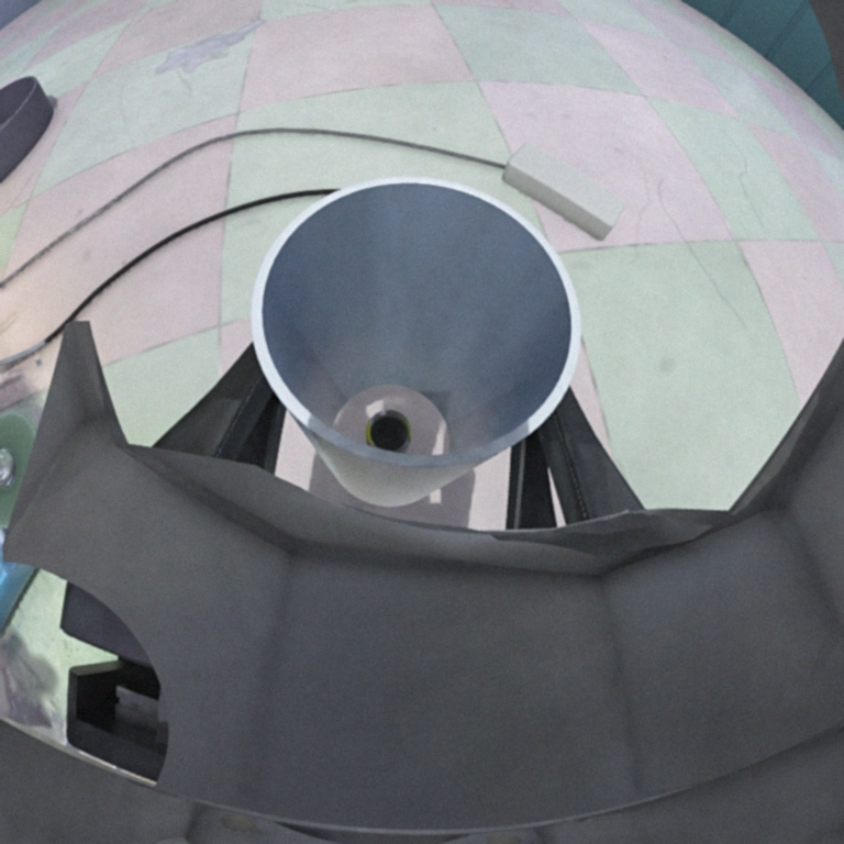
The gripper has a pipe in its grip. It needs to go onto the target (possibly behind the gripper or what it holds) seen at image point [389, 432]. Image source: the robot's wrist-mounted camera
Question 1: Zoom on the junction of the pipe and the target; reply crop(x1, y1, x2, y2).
crop(280, 340, 510, 570)
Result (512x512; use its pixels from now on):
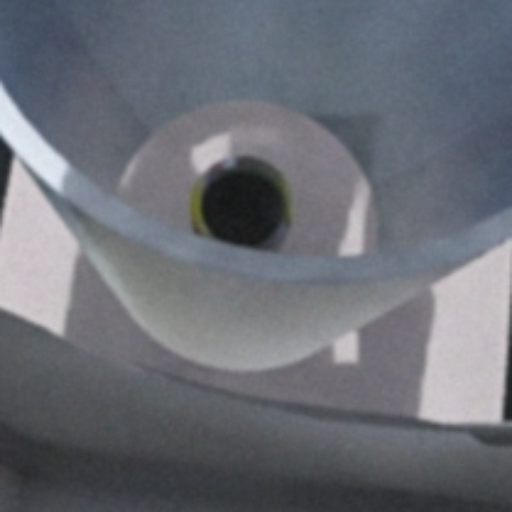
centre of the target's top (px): [242, 205]
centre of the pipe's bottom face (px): [244, 227]
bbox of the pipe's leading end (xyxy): [102, 92, 385, 369]
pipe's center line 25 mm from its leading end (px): [250, 201]
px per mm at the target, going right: 4.5
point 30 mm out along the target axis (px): [247, 171]
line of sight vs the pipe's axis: 11°
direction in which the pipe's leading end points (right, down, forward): [-0.11, 0.24, 0.96]
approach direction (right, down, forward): [-0.10, 0.24, 0.97]
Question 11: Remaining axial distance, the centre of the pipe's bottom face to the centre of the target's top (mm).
Can't tell exactly from nearly end-on: roughly 1 to 23 mm. A side view would settle it.
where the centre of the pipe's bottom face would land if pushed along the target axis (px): [243, 235]
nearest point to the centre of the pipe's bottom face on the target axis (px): [243, 195]
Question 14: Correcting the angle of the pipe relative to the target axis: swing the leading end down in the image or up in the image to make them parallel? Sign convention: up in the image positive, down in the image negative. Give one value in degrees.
0
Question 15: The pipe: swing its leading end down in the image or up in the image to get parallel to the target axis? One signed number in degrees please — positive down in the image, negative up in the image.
0
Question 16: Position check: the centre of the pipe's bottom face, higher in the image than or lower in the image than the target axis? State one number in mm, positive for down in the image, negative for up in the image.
7
